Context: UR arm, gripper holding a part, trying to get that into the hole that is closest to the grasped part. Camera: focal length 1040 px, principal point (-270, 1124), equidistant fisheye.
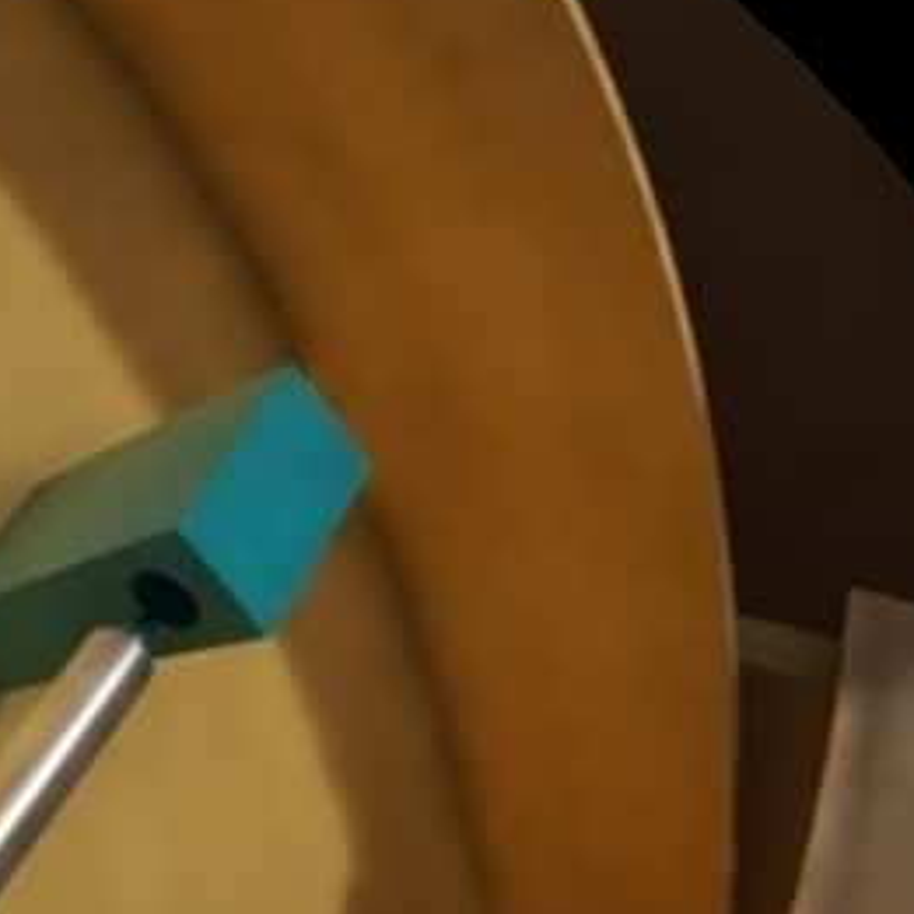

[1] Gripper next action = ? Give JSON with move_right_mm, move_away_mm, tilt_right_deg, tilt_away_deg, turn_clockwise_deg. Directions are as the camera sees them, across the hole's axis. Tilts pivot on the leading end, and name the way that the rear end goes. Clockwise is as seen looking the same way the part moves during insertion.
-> {"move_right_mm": 0.3, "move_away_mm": -0.2, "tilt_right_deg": 1, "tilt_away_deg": 7, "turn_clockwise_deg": 0}
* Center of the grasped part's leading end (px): (148, 618)
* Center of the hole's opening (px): (164, 600)
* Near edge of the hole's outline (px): (177, 582)
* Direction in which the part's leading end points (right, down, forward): [0.60, -0.80, 0.08]
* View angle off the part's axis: 49 degrees
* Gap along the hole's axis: 3.4 mm
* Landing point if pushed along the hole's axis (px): (161, 599)
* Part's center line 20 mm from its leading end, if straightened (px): (63, 741)
